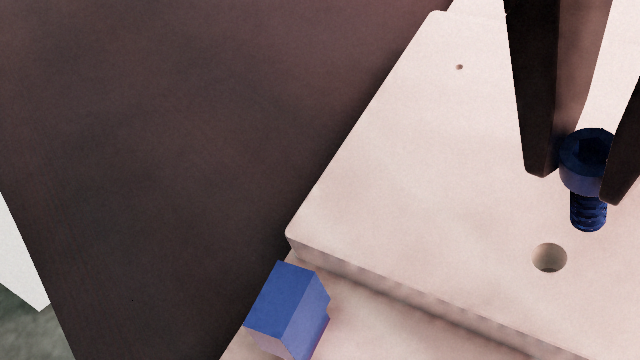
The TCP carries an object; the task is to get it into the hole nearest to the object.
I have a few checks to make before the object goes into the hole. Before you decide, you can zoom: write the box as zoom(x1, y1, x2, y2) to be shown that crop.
zoom(430, 100, 640, 310)
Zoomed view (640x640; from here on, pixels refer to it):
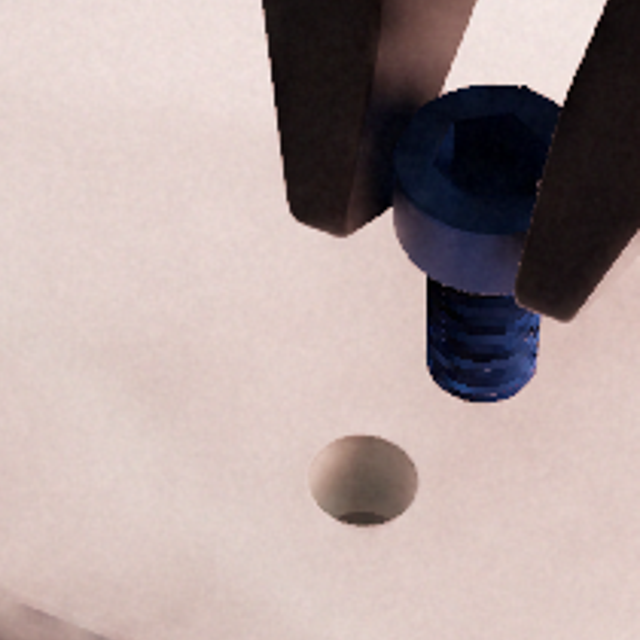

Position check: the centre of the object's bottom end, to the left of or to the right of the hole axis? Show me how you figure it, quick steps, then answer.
Bottom at (481, 361), hole at (362, 479)
Gap along the axis ≈ 20.7 mm
Pushed straight in, it lands at (471, 491)
Its miss has a component of 110.0 px to the right
Scale that way ≈ 12.24 px/mm
Offset = 110.0 / 12.24 = 9.0 mm
Answer: right

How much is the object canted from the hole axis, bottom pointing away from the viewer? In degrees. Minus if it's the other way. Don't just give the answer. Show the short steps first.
Bottom at (481, 361)
20 mm back along its center line: (490, 221)
If it were straight, that would be at (491, 209)
The difference has a component of 11.6 px toward the viewer
At about 11.3 px/mm, that's 11.6 / 11.3 = 1.0 mm
Its tail end leans asin(1.0 / 20) = 3° that way, so its bottom points away from the viewer
Answer: +3

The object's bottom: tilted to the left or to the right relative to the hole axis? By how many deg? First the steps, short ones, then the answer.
Bottom at (481, 361)
20 mm back along its center line: (490, 221)
If it were straight, that would be at (491, 209)
The difference has a component of 0.8 px to the left
At about 15.12 px/mm, that's 0.8 / 15.12 = 0.1 mm
Its tail end leans asin(0.1 / 20) = 0° that way
Answer: 0°

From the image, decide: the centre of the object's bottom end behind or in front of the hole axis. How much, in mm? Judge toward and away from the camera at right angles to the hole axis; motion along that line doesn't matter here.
in front, 0.6 mm
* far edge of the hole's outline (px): (364, 434)
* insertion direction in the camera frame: [0.26, 0.58, 0.77]
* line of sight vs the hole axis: 30°
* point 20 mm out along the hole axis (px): (360, 355)
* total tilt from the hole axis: 3°
